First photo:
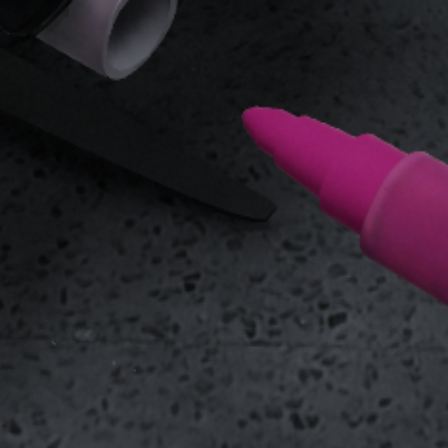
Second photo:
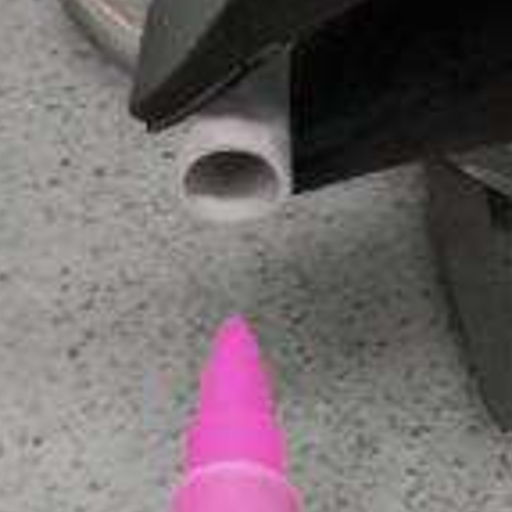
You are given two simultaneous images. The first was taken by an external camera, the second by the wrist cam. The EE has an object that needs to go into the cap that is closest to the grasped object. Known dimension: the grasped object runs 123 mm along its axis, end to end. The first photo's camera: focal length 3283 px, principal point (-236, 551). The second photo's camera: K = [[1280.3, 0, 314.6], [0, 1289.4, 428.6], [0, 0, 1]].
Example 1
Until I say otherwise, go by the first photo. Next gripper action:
Move the object 3.1 mm toward the top of the picture and 4.2 mm nearer to the camera. Then guide it straight in.
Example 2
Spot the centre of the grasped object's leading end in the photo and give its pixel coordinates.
(244, 113)
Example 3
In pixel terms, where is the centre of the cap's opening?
(139, 26)
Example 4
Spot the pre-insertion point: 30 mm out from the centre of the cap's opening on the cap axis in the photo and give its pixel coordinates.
(317, 127)
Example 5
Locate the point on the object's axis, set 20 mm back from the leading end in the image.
(365, 184)
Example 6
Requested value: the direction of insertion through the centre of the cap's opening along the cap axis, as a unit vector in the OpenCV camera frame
[-0.70, -0.51, 0.51]
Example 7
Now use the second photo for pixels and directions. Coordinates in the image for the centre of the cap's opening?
(231, 184)
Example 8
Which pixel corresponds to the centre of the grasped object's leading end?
(234, 319)
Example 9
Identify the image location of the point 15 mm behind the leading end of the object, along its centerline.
(233, 420)
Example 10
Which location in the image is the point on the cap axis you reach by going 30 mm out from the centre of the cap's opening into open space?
(230, 374)
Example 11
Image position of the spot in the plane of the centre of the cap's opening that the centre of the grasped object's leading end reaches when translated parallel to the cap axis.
(234, 212)
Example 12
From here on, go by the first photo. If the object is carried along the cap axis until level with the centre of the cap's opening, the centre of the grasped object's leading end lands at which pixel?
(141, 54)
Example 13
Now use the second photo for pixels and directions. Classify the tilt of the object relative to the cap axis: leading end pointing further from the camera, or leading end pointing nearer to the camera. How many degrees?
1 degree nearer
